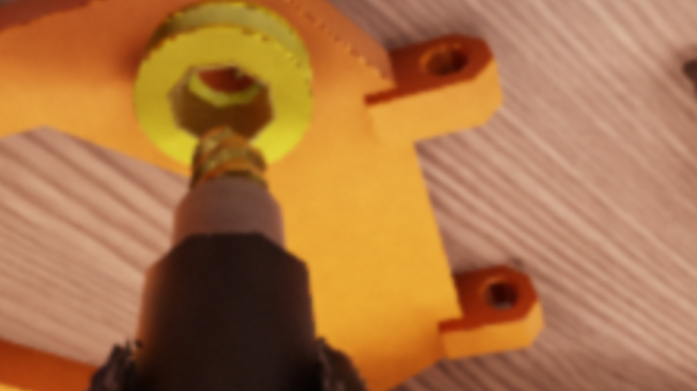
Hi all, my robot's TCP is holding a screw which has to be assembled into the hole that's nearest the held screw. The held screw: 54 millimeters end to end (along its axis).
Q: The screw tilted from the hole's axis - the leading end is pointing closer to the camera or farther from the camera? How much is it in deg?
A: farther, 2.4°
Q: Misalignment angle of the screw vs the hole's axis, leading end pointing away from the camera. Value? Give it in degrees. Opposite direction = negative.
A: 2.4
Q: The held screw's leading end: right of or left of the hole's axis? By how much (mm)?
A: right, 1.9 mm
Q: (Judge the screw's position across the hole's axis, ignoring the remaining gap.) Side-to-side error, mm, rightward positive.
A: 1.9 mm
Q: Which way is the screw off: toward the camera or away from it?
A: Toward the camera, 2.4 mm.
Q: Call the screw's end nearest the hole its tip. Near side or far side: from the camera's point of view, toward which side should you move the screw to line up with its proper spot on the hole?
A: Far side
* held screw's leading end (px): [228, 151]
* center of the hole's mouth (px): [222, 107]
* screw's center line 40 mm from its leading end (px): [227, 376]
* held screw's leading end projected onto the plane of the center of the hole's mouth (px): [233, 98]
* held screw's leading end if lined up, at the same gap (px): [216, 160]
